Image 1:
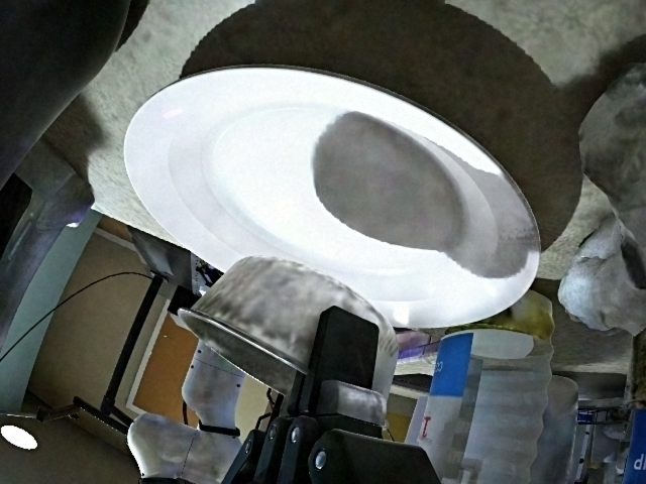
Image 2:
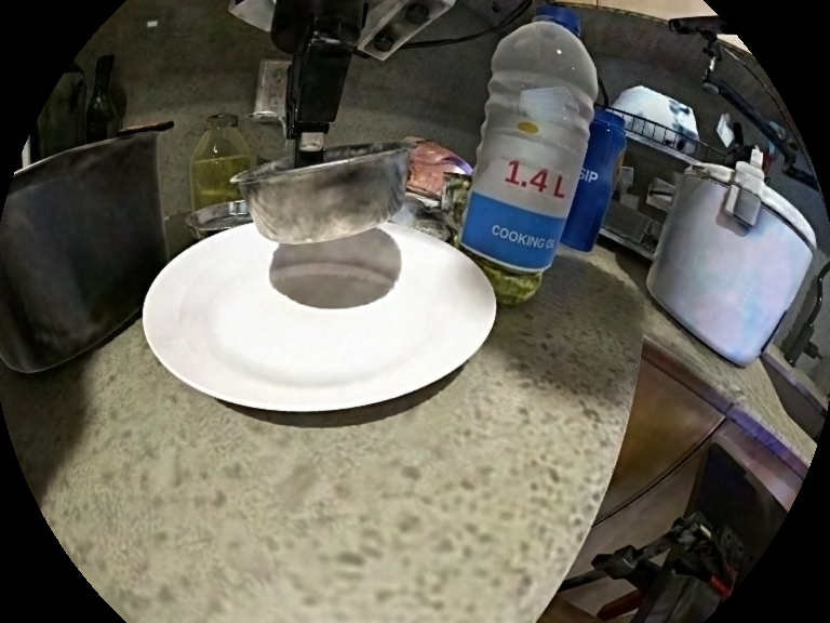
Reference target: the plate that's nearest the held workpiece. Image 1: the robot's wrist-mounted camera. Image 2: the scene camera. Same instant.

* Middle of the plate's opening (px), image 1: (312, 254)
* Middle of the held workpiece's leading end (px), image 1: (316, 309)
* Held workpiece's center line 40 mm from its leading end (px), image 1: (277, 376)
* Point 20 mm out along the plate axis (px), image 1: (300, 288)
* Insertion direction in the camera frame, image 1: [0.29, -0.85, 0.43]
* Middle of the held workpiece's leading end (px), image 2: (331, 217)
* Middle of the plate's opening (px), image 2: (317, 262)
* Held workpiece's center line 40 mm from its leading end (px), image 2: (321, 157)
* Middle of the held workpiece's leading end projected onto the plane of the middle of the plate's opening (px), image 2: (329, 258)
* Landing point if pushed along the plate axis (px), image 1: (331, 260)
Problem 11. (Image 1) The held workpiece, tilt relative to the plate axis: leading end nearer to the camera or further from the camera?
Further
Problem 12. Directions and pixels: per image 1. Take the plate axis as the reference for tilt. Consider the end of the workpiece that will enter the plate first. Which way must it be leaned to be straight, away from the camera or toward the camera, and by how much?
Toward the camera, 7°
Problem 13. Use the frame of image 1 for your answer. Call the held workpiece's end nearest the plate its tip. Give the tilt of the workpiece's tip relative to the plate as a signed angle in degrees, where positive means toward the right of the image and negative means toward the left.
+11°
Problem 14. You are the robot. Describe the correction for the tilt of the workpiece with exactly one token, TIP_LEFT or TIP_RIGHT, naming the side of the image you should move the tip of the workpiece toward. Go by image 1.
TIP_LEFT
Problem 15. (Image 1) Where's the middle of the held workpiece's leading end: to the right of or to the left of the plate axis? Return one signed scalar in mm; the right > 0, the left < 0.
+10.9
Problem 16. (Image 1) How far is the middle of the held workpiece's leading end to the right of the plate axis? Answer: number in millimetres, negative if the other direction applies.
+10.9
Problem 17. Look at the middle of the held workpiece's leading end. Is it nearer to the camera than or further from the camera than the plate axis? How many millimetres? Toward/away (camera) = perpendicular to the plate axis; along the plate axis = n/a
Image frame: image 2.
Further, 7.1 mm
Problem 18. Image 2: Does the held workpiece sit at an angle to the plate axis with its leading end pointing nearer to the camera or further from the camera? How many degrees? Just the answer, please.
0 degrees
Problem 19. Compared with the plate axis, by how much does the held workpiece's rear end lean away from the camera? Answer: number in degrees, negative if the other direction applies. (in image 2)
0
